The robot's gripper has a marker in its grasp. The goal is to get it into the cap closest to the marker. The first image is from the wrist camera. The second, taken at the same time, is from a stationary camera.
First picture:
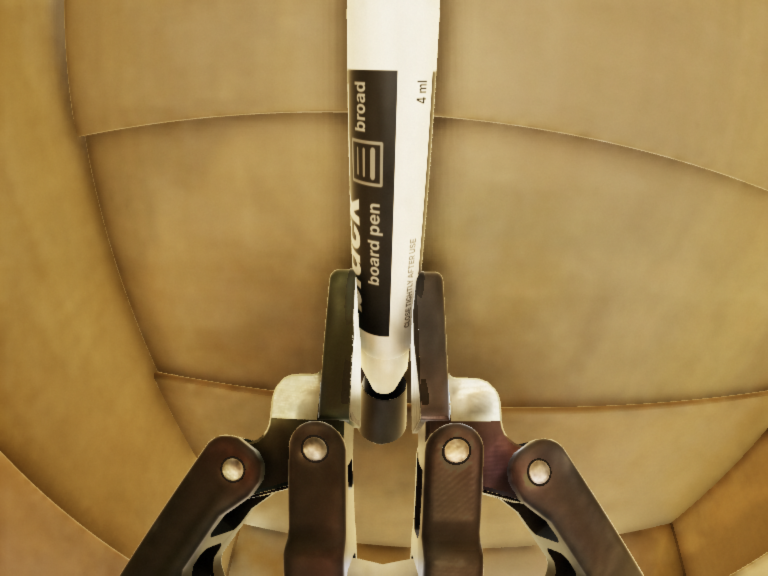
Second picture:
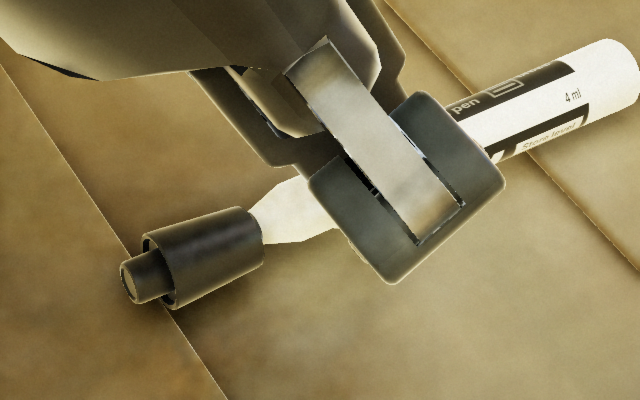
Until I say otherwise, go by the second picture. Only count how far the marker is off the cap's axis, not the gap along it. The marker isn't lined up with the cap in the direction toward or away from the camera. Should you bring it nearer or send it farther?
Farther
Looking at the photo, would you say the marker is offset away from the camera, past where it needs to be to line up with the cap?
No
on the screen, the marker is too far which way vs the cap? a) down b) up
b
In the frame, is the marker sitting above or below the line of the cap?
Above
